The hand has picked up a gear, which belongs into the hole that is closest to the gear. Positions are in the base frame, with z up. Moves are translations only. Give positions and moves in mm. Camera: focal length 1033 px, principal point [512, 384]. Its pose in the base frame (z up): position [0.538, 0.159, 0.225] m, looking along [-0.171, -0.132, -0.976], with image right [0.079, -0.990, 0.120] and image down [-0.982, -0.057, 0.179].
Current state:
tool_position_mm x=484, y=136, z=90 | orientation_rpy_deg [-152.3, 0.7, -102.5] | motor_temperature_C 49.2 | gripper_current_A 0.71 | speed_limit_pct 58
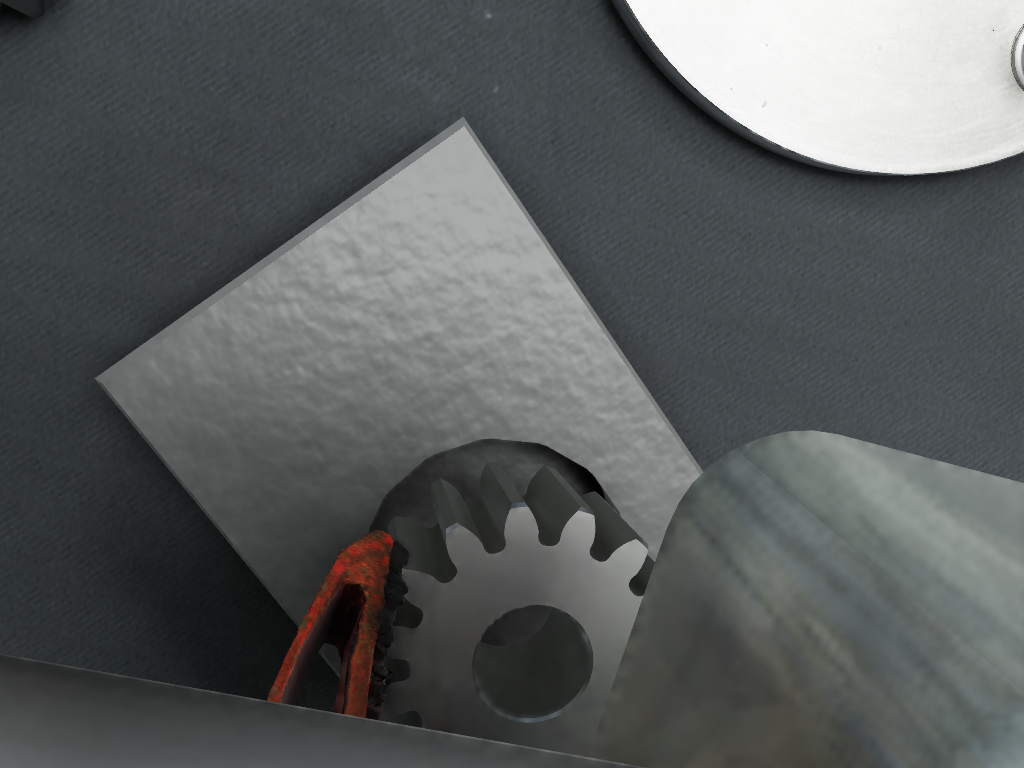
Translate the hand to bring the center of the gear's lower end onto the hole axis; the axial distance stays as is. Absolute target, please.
x=481, y=135, z=90
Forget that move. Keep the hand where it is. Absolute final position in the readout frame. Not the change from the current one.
x=484, y=136, z=90
